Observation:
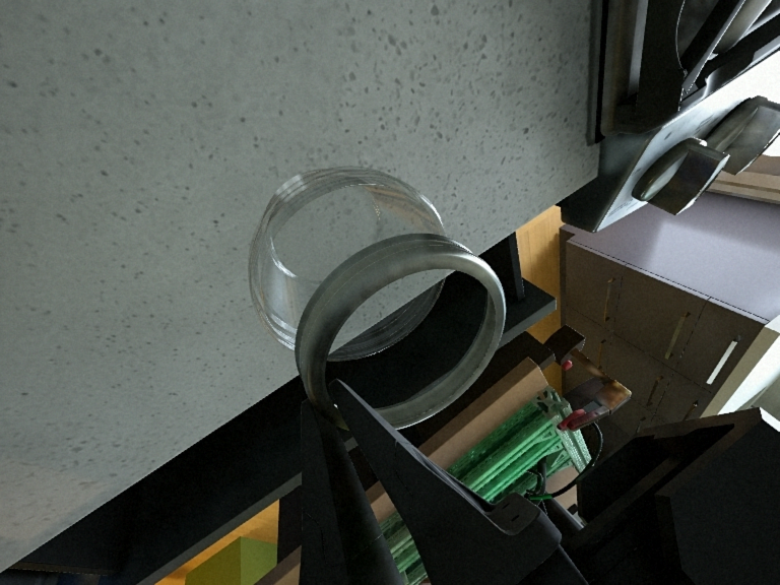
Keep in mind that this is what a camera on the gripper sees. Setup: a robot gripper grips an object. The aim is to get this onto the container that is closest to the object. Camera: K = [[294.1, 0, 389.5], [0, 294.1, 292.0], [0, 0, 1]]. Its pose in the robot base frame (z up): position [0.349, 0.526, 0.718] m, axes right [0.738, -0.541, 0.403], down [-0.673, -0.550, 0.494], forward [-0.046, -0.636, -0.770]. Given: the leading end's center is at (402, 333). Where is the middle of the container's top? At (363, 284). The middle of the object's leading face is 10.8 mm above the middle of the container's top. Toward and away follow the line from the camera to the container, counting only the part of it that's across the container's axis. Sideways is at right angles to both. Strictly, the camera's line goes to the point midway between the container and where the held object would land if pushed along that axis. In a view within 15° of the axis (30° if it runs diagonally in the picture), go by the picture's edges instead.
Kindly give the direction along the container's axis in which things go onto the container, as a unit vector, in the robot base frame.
[0.00, 0.00, -1.00]
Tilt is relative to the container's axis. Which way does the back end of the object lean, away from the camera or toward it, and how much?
Toward the camera, 2 degrees.
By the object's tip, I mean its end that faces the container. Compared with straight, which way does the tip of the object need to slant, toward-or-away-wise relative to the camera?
Toward the camera
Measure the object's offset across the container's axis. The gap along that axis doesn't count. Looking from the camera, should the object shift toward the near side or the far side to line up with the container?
Near side
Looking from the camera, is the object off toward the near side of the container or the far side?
Far side
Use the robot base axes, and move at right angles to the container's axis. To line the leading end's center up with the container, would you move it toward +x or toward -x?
+x
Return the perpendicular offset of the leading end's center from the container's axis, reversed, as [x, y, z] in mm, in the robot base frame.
[2.8, 25.3, 0.0]
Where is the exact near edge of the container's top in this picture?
(301, 197)
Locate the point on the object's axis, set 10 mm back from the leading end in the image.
(413, 347)
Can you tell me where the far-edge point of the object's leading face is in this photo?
(437, 383)
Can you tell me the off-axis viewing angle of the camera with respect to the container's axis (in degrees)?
35
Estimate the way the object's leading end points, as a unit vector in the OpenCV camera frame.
[-0.40, -0.46, 0.79]
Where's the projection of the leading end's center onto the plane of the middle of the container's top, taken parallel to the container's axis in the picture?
(392, 319)
